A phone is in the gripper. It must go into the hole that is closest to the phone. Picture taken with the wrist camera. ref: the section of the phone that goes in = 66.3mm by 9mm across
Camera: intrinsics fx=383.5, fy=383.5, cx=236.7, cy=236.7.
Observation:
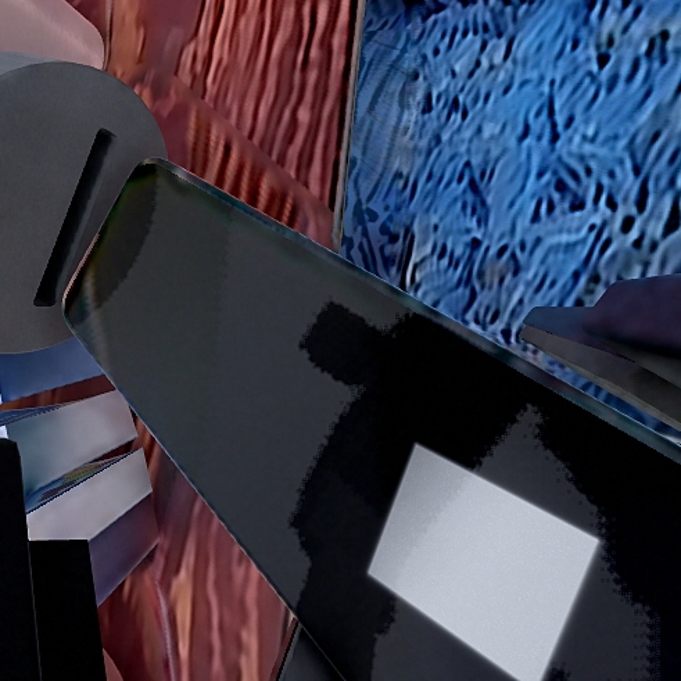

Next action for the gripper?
Tilt the phone's rear end 13° toward the top of the picture, pivoting on its leading end. Roll it 3° clockwise, as seen from its rear end. Shift the phone 0.16 cm further from the camera. Then push it straight in.
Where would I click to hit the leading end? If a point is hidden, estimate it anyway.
(104, 232)
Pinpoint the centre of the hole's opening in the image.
(76, 218)
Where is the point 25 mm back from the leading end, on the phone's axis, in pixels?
(153, 273)
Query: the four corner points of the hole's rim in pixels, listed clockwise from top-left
(99, 125), (119, 136), (55, 306), (31, 306)
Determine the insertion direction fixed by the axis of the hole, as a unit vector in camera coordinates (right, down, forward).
[-0.85, -0.32, 0.42]
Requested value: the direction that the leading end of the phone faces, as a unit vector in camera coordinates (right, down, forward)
[-0.74, -0.52, 0.42]
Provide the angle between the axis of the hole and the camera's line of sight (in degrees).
43
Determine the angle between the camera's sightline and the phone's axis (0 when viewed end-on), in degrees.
50
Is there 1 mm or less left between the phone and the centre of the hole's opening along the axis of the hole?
No
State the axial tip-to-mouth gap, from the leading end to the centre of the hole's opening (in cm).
1.60
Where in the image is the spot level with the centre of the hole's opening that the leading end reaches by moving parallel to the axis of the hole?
(73, 218)
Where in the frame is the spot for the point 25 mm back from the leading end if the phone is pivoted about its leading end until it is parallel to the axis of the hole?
(161, 257)
